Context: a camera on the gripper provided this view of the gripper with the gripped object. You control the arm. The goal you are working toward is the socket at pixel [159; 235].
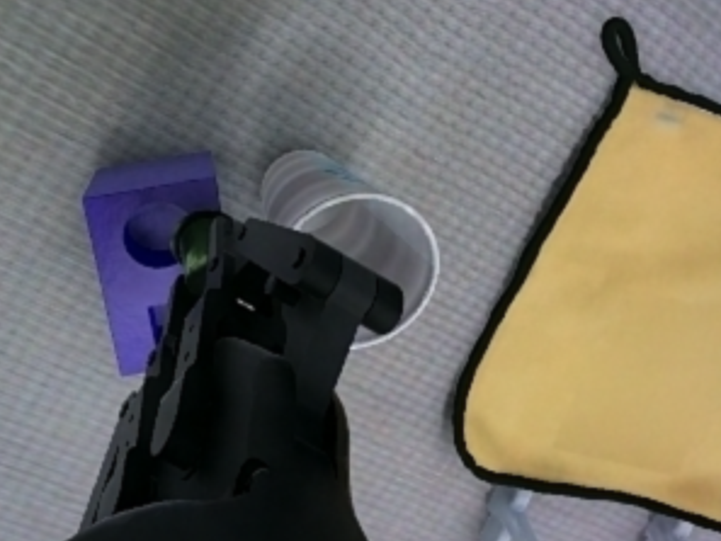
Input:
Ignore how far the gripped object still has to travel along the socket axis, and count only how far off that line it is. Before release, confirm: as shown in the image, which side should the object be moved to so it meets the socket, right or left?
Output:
Left
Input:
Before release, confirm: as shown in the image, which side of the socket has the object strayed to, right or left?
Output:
Right
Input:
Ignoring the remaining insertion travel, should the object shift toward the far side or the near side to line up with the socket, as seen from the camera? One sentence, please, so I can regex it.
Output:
It should shift toward the far side.
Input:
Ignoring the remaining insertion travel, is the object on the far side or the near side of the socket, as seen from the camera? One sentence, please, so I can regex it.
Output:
It is on the near side.
